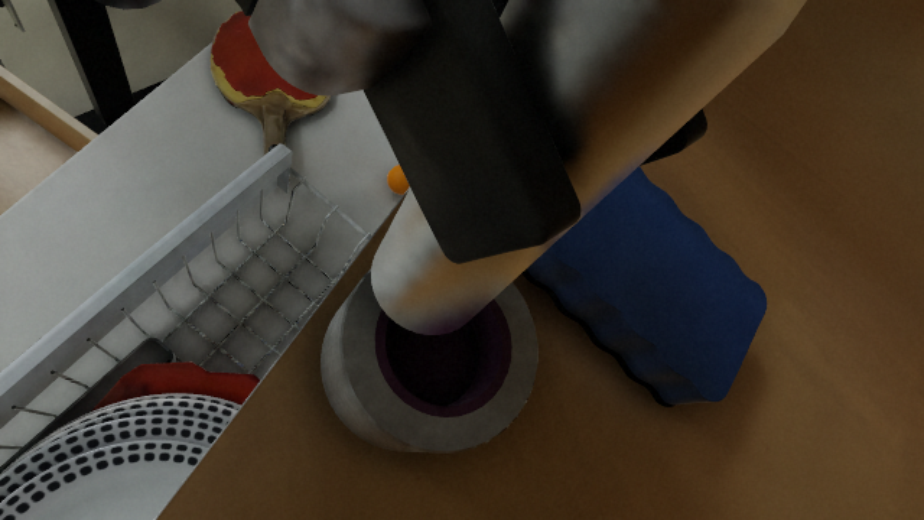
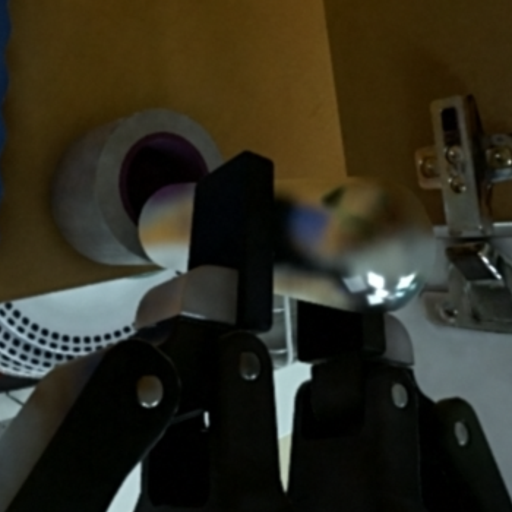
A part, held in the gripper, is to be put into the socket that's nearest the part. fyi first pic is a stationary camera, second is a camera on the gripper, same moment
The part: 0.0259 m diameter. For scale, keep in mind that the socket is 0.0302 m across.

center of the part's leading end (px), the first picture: x=425, y=283
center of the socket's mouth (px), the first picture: x=446, y=341
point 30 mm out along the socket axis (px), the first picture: x=498, y=316
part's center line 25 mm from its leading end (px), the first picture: x=466, y=230
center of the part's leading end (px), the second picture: x=176, y=226
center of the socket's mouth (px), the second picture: x=167, y=184
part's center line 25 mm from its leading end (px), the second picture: x=217, y=229
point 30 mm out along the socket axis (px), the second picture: x=223, y=174
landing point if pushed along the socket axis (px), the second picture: x=159, y=227
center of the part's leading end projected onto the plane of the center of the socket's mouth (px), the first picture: x=412, y=293
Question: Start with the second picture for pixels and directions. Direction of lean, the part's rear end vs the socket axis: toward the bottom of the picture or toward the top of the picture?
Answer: down
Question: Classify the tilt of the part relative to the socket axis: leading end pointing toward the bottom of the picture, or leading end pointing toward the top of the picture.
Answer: up
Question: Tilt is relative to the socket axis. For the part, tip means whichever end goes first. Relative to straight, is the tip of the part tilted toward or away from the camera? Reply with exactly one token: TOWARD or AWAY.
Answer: AWAY
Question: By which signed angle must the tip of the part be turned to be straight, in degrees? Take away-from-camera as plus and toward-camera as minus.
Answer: -8°
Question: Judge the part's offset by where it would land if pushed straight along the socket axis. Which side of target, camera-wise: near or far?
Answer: Near.
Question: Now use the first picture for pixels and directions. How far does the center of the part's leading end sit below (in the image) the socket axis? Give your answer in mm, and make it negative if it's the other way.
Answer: -11
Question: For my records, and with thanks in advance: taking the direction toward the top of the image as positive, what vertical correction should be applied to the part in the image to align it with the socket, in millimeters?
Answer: -11 mm
